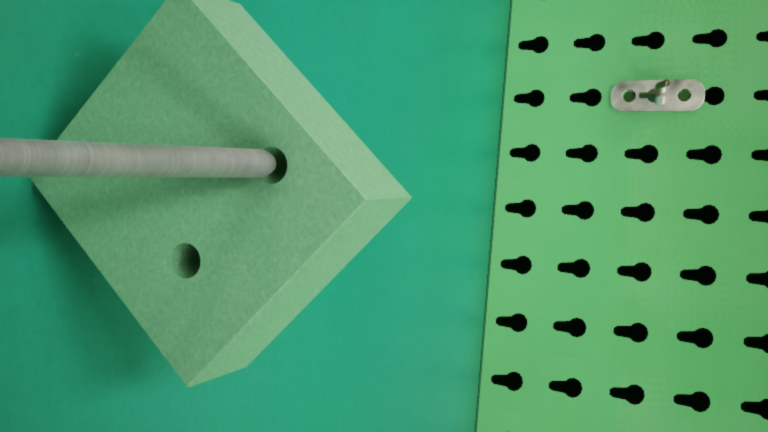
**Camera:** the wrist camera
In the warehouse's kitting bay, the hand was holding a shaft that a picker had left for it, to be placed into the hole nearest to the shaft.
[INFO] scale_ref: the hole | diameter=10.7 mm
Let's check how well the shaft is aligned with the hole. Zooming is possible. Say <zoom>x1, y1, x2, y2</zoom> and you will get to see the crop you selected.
<zoom>210, 110, 330, 230</zoom>
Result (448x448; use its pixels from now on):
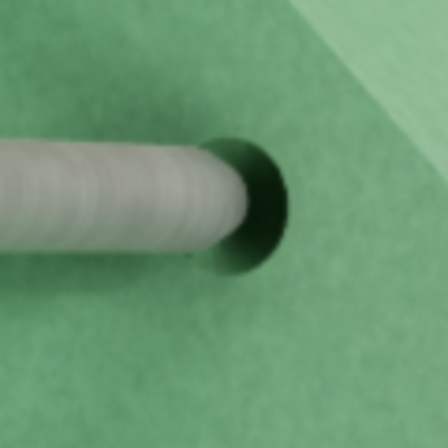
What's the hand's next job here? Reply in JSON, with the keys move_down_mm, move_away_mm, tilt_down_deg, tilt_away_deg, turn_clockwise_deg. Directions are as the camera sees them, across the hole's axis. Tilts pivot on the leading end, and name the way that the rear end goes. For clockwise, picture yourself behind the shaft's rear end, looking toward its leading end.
{"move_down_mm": 0.5, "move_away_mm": 0.6, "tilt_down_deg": 0, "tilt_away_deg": -9, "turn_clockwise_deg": 0}
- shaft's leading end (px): (220, 200)
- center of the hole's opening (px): (227, 206)
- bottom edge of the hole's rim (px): (225, 276)
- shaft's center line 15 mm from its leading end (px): (90, 197)
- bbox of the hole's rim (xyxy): [167, 137, 288, 276]
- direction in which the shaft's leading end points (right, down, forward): [0.52, -0.03, 0.85]
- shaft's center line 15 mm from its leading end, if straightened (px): (115, 196)
